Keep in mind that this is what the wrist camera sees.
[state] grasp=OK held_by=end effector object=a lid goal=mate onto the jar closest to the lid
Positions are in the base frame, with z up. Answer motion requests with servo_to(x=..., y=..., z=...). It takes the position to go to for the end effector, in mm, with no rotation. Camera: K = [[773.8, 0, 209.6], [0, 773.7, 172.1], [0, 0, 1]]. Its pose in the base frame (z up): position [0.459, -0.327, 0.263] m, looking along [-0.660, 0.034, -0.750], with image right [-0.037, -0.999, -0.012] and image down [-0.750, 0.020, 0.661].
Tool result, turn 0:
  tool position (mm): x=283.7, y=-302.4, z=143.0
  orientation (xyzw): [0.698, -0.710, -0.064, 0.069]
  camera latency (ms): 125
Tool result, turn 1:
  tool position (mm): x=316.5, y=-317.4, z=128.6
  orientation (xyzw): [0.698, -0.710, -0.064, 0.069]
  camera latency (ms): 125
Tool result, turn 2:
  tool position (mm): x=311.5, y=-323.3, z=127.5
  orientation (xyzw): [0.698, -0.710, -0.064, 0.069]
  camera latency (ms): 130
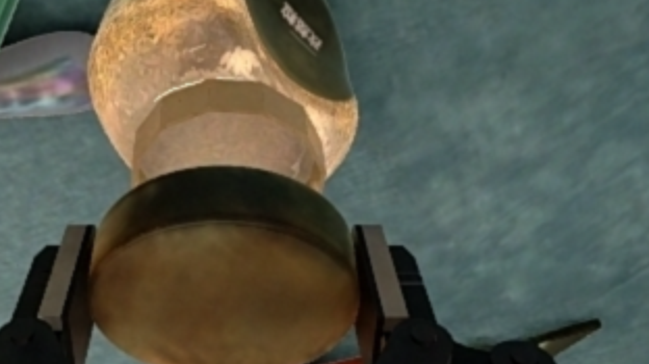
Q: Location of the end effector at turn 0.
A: x=283.7, y=-302.4, z=143.0
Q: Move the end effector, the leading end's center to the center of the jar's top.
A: servo_to(x=301.8, y=-324.3, z=91.1)
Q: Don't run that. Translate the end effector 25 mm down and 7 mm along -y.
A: servo_to(x=311.5, y=-330.3, z=102.5)
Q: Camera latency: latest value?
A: 130 ms
